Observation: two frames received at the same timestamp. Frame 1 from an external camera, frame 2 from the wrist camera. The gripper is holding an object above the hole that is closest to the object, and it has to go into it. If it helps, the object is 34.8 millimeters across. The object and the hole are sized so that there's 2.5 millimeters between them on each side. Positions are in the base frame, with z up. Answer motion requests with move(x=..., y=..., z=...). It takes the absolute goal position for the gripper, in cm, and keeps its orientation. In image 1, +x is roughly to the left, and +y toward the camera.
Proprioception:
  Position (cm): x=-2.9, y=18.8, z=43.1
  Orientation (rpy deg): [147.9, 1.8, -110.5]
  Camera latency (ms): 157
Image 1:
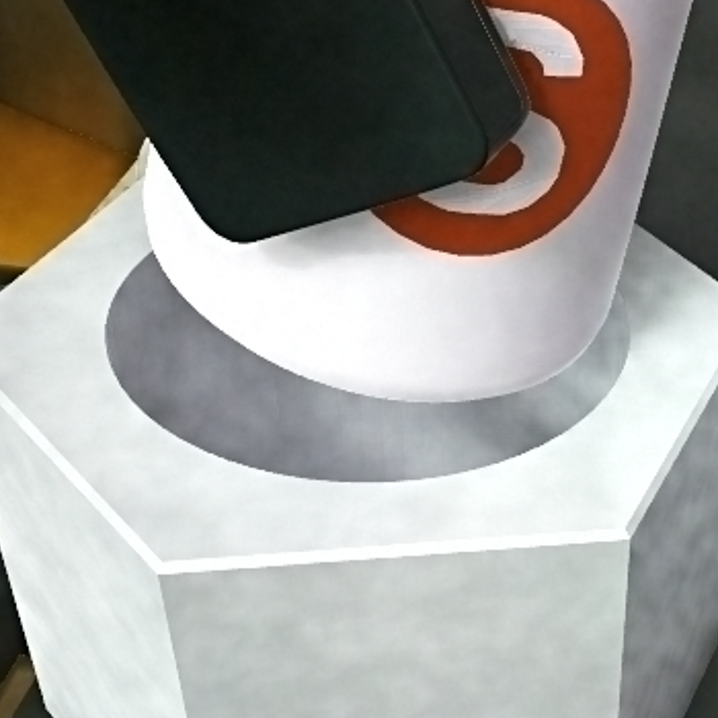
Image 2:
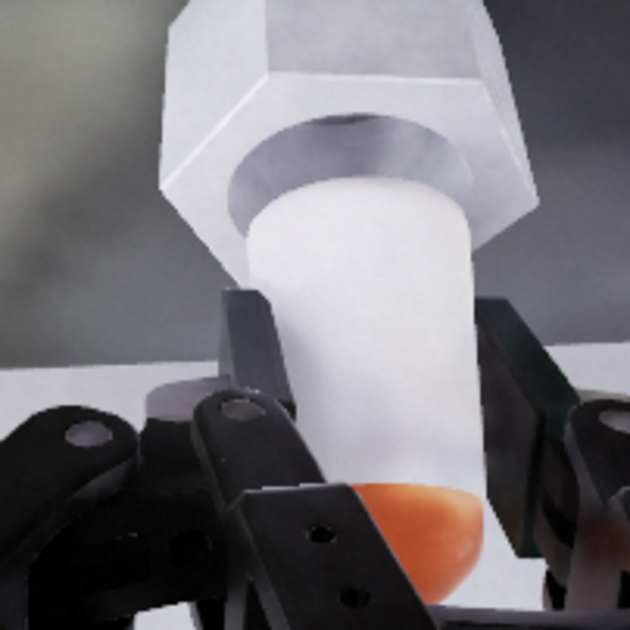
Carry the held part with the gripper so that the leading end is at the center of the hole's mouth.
move(x=-2.8, y=18.9, z=42.7)
